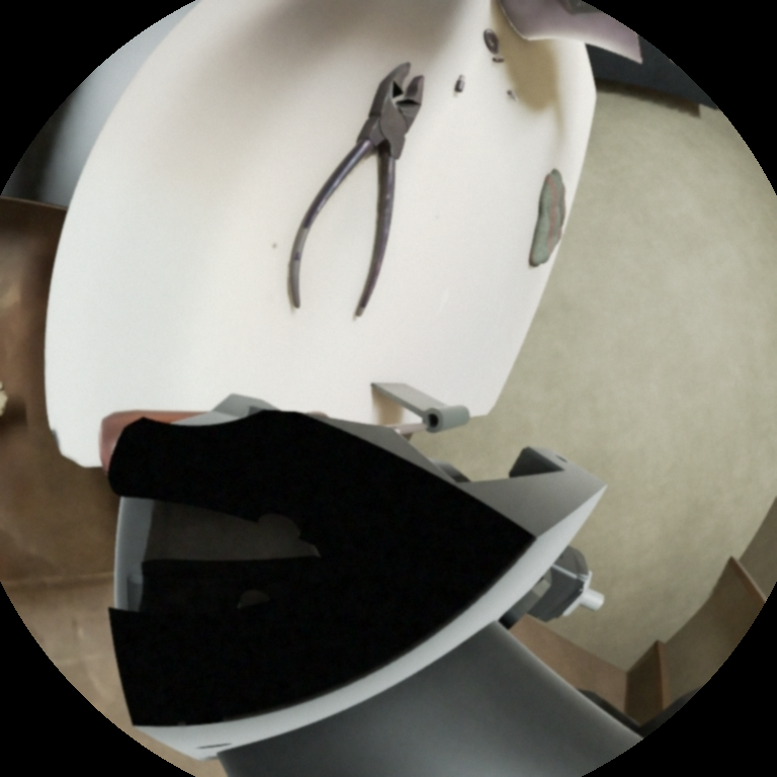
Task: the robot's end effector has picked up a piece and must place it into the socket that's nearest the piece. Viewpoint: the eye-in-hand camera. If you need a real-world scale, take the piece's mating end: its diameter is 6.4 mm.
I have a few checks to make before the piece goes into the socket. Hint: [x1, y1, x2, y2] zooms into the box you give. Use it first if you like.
[350, 380, 460, 490]
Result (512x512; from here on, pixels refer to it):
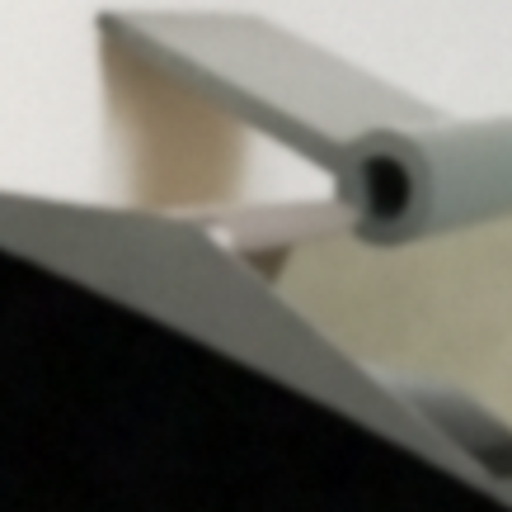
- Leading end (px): (357, 215)
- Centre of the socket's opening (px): (381, 187)
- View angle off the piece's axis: 29°
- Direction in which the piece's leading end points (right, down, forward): [0.59, 0.05, 0.81]
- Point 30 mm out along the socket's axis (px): (271, 207)
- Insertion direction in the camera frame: [0.61, 0.00, 0.79]
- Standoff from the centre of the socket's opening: 0.01 cm
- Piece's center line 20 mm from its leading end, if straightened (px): (285, 230)
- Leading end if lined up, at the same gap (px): (381, 187)
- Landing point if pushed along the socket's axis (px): (357, 215)
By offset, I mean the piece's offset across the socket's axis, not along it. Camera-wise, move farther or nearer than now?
Nearer
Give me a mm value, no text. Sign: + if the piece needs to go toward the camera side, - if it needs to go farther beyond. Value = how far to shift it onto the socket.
5.1
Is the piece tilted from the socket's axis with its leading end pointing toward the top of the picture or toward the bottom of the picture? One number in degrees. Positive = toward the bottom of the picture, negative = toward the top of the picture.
3
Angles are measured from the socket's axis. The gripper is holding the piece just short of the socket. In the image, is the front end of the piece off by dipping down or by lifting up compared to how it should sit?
down
